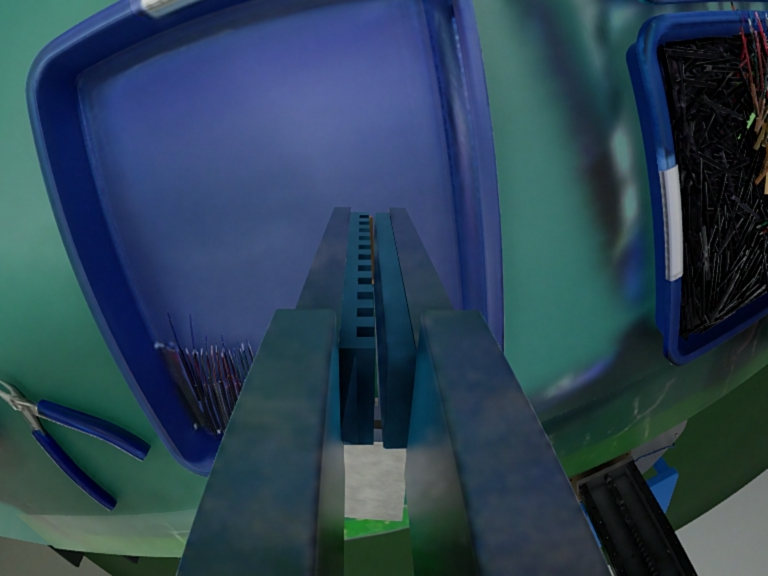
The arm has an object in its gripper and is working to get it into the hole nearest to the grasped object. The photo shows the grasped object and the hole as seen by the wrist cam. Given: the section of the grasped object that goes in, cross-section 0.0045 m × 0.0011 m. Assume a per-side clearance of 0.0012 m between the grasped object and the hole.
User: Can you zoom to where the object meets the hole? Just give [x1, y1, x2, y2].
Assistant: [340, 350, 440, 450]
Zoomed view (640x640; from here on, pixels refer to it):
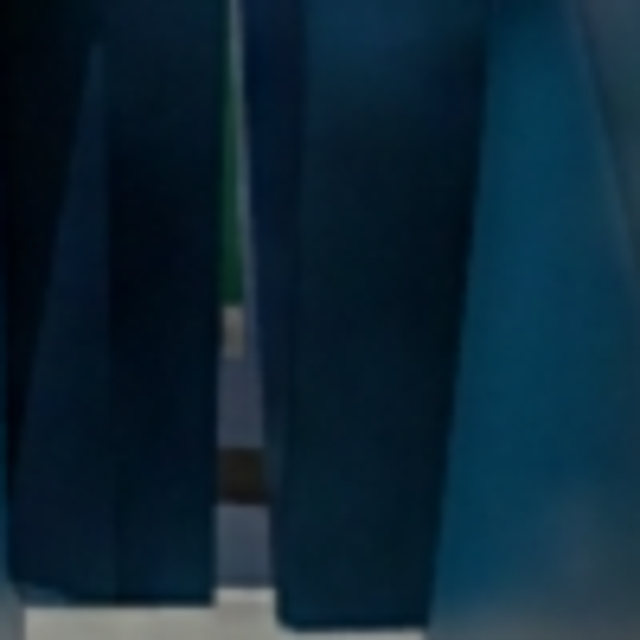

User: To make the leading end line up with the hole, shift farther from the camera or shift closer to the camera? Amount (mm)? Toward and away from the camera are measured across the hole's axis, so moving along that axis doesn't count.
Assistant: 7 mm closer
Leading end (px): (193, 347)
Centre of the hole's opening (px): (215, 474)
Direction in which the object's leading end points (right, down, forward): [-0.01, 0.89, 0.45]

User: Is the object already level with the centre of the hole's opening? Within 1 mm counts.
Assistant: Yes
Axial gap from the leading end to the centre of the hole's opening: 1 mm
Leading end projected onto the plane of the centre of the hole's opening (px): (193, 359)
